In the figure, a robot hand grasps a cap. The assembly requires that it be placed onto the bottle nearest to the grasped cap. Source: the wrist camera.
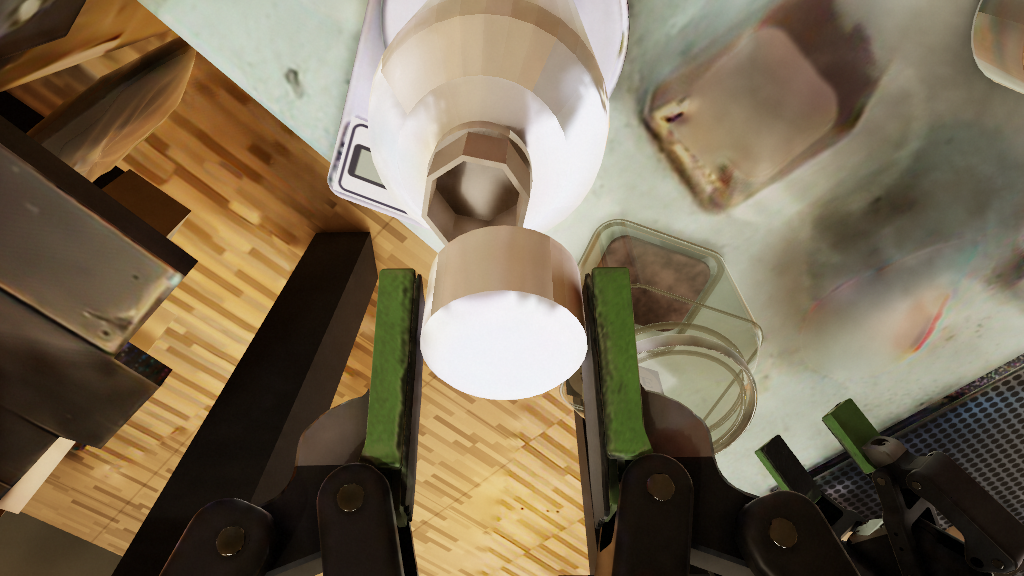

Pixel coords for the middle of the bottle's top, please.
(475, 207)
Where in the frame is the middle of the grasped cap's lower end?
(504, 283)
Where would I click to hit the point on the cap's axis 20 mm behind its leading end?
(503, 355)
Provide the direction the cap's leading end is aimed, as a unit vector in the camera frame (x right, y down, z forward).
[0.00, -0.71, 0.71]
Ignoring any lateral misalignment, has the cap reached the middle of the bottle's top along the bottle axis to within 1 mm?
No
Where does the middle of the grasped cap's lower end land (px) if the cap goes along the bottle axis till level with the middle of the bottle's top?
(507, 228)
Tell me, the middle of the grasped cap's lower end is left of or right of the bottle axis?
Right
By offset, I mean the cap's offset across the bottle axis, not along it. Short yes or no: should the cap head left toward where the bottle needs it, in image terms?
Yes
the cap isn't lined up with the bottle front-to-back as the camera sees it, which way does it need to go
forward, toward the camera
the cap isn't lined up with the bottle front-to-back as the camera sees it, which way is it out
back, away from the camera
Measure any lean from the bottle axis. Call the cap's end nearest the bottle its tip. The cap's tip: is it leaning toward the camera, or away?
toward
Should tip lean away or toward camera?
away
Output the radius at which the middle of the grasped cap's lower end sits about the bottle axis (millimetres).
10 mm
